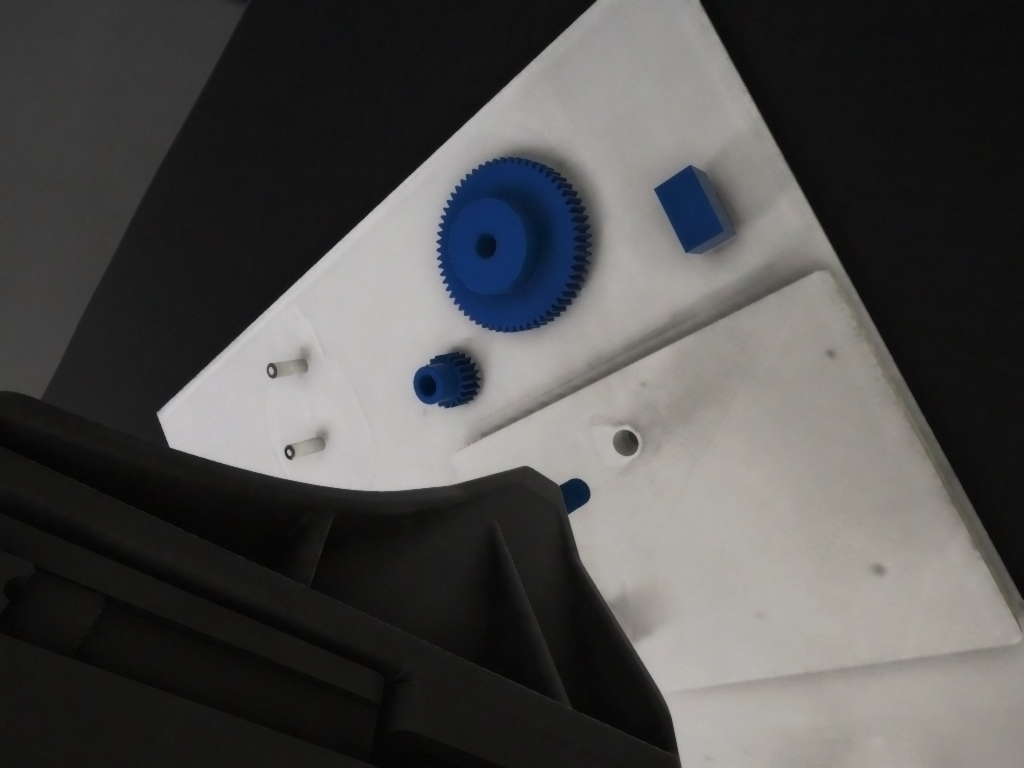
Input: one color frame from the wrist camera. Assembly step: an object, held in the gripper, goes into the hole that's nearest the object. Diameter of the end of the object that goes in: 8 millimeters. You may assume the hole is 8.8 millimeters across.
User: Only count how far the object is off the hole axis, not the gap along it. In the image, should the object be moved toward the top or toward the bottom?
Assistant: Top
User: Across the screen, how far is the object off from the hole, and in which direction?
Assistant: 1.2 mm to the left
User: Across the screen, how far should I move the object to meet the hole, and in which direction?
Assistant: 1.2 mm to the right
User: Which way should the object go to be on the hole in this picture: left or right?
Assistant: right
